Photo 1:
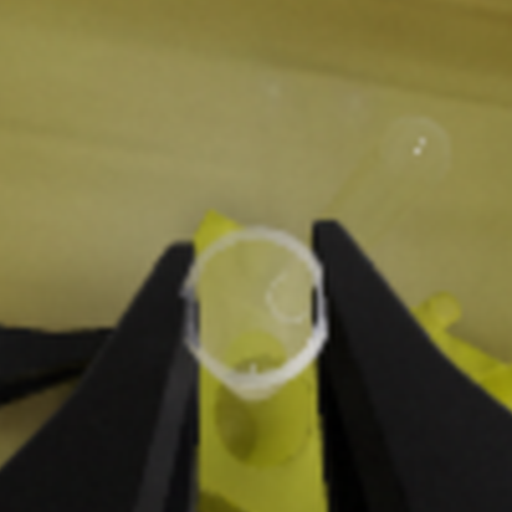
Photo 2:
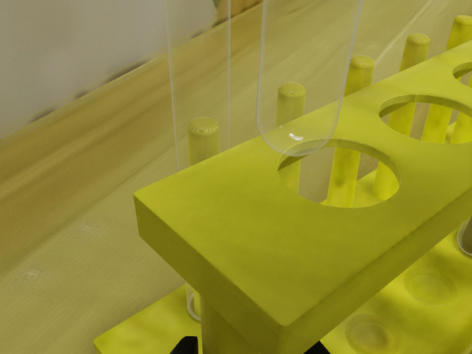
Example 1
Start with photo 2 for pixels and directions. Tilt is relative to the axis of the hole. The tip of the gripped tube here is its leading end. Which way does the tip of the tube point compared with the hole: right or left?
Left
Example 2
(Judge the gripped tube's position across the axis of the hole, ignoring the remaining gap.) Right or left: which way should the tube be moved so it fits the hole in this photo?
right
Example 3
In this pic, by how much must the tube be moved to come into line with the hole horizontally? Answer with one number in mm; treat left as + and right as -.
-8.9 mm
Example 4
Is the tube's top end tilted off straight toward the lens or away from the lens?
Toward the lens, 8.7 degrees.
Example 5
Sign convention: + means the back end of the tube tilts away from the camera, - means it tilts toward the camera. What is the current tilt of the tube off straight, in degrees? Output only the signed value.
-8.7
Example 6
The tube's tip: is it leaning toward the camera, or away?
away
